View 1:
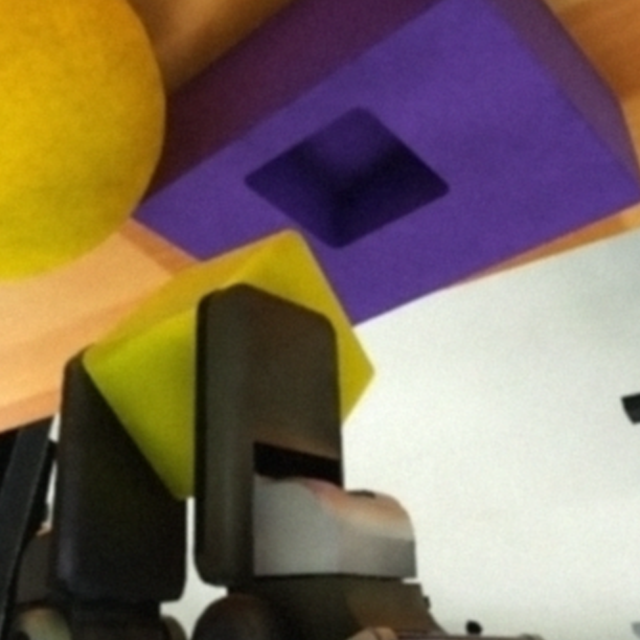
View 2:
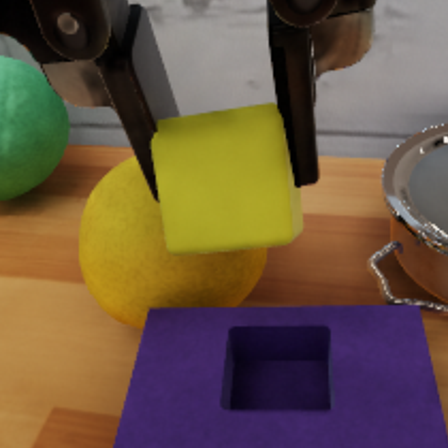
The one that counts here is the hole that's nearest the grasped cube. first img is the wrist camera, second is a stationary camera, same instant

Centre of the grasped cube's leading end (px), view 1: [274, 320]
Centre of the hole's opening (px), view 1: [346, 185]
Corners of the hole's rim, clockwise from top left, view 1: [238, 180], [360, 103], [454, 190], [335, 251]
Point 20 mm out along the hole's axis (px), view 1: [349, 265]
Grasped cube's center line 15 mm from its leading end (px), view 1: [232, 367]
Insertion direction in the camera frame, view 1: [0.05, -0.82, 0.58]
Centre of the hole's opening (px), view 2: [277, 365]
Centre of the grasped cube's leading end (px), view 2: [241, 244]
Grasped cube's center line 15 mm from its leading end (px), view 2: [233, 181]
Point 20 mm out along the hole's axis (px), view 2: [275, 315]
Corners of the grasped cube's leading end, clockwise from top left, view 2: [166, 257], [201, 244], [304, 233], [292, 245]
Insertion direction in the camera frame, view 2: [0.07, 0.66, 0.75]
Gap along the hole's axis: 34.0 mm
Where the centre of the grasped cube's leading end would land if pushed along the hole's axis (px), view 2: [251, 336]
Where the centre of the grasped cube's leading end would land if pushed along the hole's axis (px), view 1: [279, 175]
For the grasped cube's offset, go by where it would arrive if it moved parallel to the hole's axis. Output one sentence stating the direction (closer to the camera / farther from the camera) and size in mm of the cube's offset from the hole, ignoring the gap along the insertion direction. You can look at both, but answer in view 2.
The cube is 11.6 mm farther from the camera.
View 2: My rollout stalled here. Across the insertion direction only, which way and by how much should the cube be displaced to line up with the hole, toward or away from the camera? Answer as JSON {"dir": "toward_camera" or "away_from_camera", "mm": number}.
{"dir": "toward_camera", "mm": 11.6}
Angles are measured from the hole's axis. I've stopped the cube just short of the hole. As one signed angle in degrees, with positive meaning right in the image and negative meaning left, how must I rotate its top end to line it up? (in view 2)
2°
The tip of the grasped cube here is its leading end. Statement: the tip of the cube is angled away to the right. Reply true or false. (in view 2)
true
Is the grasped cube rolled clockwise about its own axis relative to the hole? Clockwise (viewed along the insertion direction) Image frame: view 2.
Yes
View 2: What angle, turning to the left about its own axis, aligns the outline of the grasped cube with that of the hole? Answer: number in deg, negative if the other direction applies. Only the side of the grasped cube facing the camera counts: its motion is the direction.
-4
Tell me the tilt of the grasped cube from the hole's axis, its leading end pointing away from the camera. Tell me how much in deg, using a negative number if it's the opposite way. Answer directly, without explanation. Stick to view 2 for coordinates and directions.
-33
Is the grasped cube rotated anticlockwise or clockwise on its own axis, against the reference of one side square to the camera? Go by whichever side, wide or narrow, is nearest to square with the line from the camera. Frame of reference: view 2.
Clockwise
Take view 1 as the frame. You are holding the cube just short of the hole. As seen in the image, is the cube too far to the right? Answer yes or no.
No
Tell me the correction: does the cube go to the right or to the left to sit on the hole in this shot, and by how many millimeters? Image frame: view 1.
To the right, 13.2 millimeters
